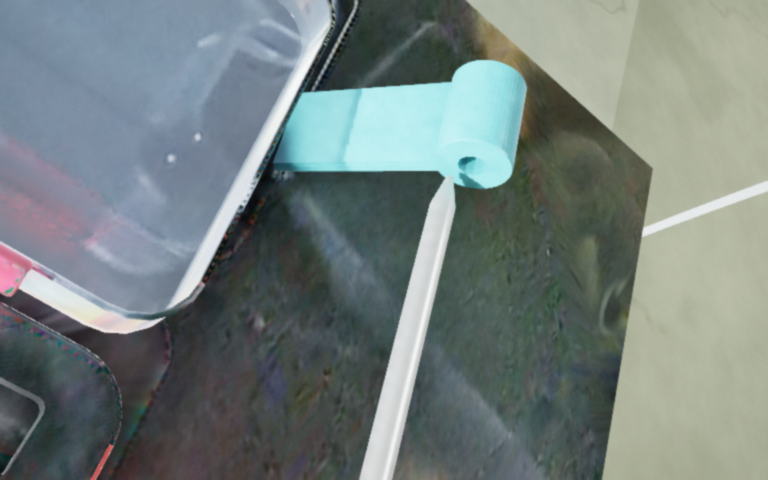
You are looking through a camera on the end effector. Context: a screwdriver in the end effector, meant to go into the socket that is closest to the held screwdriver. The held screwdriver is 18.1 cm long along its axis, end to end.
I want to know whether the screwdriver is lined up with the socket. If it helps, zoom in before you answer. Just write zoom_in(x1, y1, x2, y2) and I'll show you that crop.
zoom_in(400, 140, 590, 330)
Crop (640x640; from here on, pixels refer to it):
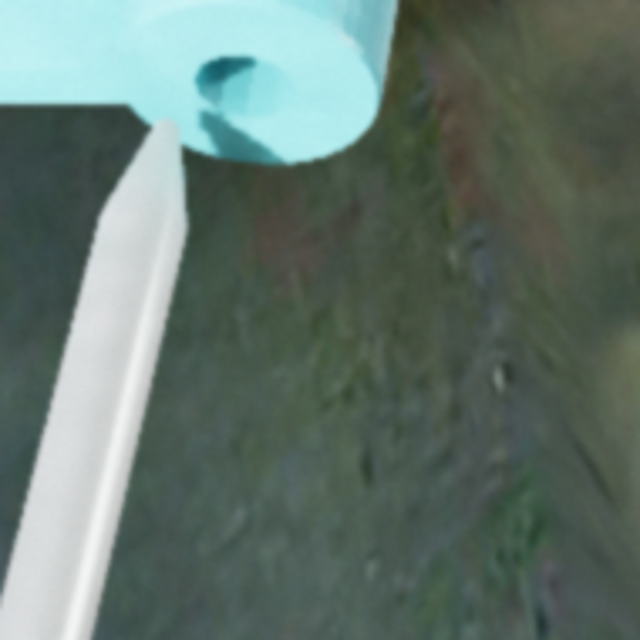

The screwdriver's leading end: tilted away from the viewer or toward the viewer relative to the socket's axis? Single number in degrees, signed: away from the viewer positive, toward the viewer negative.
+3

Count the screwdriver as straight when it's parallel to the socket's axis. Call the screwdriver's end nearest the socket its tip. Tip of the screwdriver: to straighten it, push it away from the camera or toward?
Toward

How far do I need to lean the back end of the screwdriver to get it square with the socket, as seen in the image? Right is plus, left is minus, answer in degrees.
2°

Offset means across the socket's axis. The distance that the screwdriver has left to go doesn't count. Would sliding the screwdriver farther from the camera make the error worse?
Yes

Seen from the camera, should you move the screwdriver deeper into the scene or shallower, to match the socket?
Shallower

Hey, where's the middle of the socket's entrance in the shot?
(245, 86)

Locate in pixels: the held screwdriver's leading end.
(167, 126)

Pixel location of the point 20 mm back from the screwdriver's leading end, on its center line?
(103, 376)

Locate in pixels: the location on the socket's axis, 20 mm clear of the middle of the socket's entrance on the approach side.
(193, 347)

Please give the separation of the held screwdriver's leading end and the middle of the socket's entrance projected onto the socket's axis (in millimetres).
3

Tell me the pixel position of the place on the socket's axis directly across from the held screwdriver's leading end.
(237, 126)

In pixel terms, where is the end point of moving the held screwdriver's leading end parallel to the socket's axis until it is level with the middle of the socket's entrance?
(176, 86)

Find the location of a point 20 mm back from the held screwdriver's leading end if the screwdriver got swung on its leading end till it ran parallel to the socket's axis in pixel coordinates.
(110, 388)
